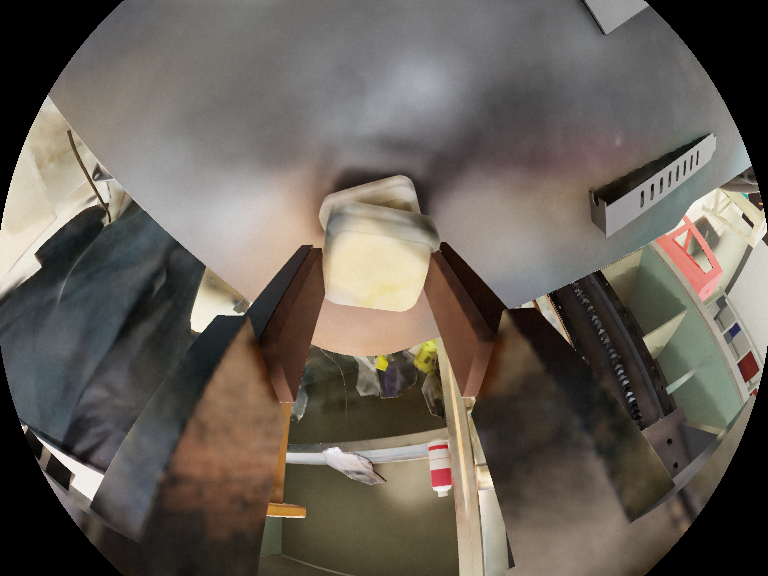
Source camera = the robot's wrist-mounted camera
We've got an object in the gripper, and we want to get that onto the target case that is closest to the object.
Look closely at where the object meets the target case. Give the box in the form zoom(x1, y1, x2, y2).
zoom(270, 160, 480, 370)
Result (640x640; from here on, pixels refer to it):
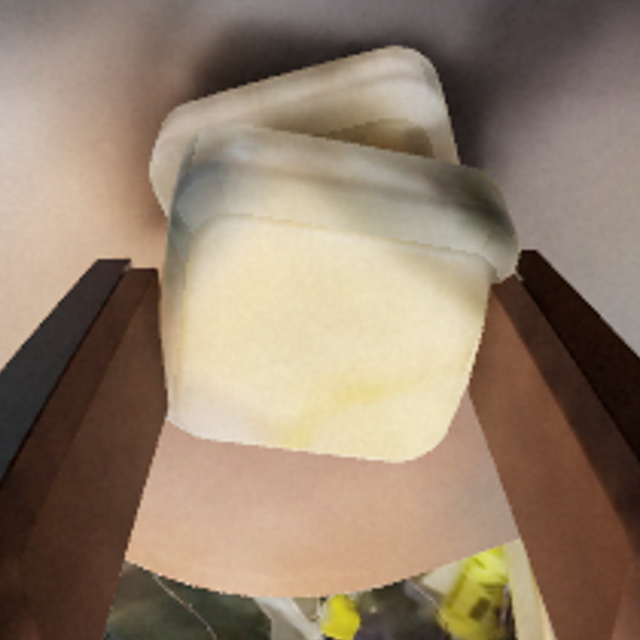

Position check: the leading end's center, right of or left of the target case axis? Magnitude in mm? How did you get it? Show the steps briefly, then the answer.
Leading end at (322, 274), target case at (324, 251)
Gap along the axis ≈ 3.4 mm
Pushed straight on, it lands at (322, 256)
Its miss has a component of 1.7 px left
Scale that way ≈ 8.9 px/mm
Offset = 1.7 / 8.9 = 0.2 mm
Final answer: left, 0.2 mm

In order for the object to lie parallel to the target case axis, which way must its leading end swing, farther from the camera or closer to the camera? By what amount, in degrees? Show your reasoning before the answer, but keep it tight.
Leading end at (322, 274)
10 mm back along its center line: (324, 333)
If it were straight, that would be at (323, 336)
The difference has a component of 3.3 px closer to the camera
At about 7.37 px/mm, that's 3.3 / 7.37 = 0.4 mm
Its rear end leans asin(0.4 / 10) = 2° that way, so its leading end points farther from the camera
Final answer: closer, 2°

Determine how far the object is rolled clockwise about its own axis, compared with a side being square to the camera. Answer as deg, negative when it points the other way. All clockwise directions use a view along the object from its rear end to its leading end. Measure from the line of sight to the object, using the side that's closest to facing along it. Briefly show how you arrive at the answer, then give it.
Across its leading end, its midline runs from (171, 253) to (467, 297)
Square to the camera, that would run from (171, 280) to (474, 271)
So it's rolled about 13° clockwise
Final answer: 13

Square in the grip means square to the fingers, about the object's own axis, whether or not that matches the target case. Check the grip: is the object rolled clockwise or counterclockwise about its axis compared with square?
clockwise

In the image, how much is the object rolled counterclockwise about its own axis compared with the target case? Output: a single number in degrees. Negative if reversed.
-27

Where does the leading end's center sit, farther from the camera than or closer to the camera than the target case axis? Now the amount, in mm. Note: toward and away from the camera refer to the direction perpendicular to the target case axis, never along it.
farther, 0.6 mm

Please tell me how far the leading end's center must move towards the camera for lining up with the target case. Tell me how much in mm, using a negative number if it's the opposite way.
0.6
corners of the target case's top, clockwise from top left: (149, 177), (427, 103), (475, 320), (244, 370)
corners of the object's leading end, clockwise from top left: (187, 112), (515, 171), (426, 401), (160, 366)
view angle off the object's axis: 36°
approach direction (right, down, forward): [-0.03, -0.72, 0.69]
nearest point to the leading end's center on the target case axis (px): (324, 270)
